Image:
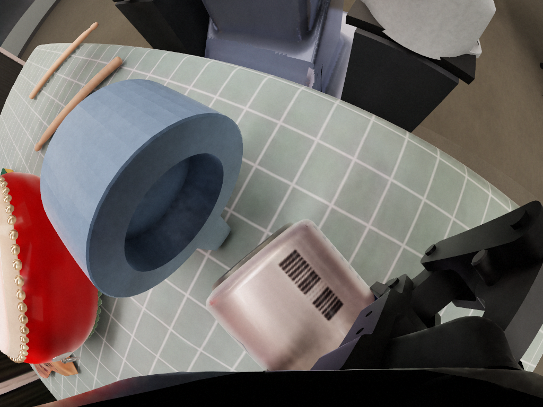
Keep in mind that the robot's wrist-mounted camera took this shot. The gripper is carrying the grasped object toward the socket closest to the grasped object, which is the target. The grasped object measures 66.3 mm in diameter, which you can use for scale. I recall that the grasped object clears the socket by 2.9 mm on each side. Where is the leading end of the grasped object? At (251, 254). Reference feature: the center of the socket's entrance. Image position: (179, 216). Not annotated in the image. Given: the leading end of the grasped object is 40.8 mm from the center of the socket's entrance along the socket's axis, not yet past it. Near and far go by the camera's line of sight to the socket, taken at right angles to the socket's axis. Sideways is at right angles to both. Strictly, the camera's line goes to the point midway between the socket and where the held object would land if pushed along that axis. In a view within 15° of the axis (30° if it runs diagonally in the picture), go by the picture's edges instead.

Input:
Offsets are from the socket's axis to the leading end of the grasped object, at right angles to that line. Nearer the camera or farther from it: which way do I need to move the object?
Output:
Nearer the camera.
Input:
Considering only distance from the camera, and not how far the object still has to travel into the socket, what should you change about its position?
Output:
Move it closer to the camera
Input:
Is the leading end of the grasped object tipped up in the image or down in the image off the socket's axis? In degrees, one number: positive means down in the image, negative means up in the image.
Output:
-15
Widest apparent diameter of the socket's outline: 140 px
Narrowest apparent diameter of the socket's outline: 65 px
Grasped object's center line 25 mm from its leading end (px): (284, 293)
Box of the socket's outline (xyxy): [124, 153, 223, 271]
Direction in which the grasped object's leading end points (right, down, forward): [-0.65, -0.75, 0.15]
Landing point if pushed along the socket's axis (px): (189, 209)
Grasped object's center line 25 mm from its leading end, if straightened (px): (293, 283)
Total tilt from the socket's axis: 16°
